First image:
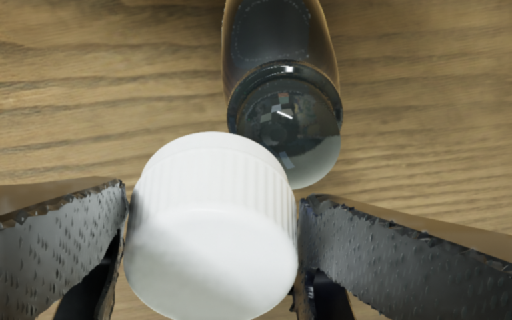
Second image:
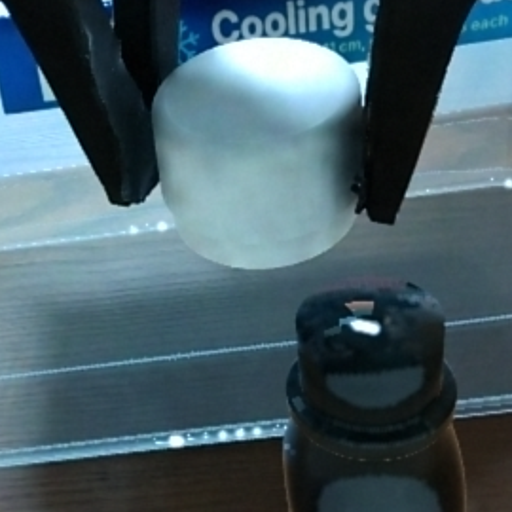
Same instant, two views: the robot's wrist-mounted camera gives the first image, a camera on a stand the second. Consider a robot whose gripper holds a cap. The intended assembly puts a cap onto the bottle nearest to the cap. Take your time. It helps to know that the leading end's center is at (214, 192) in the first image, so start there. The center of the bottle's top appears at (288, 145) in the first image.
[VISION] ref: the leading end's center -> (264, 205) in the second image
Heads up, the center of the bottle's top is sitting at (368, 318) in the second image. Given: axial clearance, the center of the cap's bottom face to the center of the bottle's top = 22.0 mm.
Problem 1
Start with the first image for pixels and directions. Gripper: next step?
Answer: Tilt the cap's tail end 8.4° toward the viewer, pivoting on its leading end. Shift the cap 15.6 mm to the right and 1.3 mm away from the viewer. Then guide it straight on.
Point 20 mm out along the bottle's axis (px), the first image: (294, 191)
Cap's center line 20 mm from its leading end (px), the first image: (211, 269)
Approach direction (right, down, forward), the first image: [-0.01, -0.48, 0.88]
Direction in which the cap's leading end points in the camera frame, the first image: [-0.03, -0.60, 0.80]
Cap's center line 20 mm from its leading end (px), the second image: (253, 96)
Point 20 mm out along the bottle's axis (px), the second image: (367, 217)
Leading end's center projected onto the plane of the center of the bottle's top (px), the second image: (274, 313)
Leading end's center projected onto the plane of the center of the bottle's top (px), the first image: (219, 141)
